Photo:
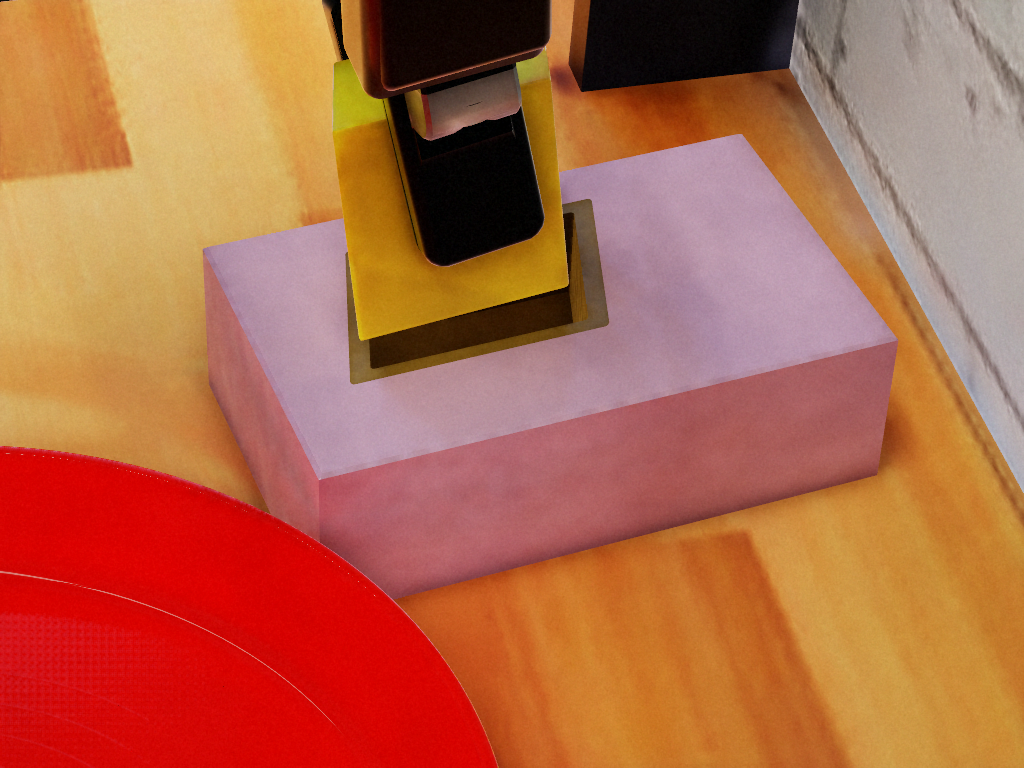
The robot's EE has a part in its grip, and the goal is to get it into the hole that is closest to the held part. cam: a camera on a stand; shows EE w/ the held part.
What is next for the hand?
Tilt the part's rear end 7 degrees right and 11 degrees towards the camera, pivoting on its leading end. Move the part 2.4 mm right and 1.9 mm away from the camera. Then slide it straight in.
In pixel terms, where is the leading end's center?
(462,276)
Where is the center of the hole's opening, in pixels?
(475,287)
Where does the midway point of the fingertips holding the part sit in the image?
(455,208)
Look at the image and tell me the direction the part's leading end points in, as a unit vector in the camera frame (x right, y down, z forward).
[0.09, 0.86, 0.50]
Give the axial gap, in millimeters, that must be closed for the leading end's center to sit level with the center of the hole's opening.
4.0 mm
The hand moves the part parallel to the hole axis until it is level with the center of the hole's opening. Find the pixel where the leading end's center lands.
(462,294)
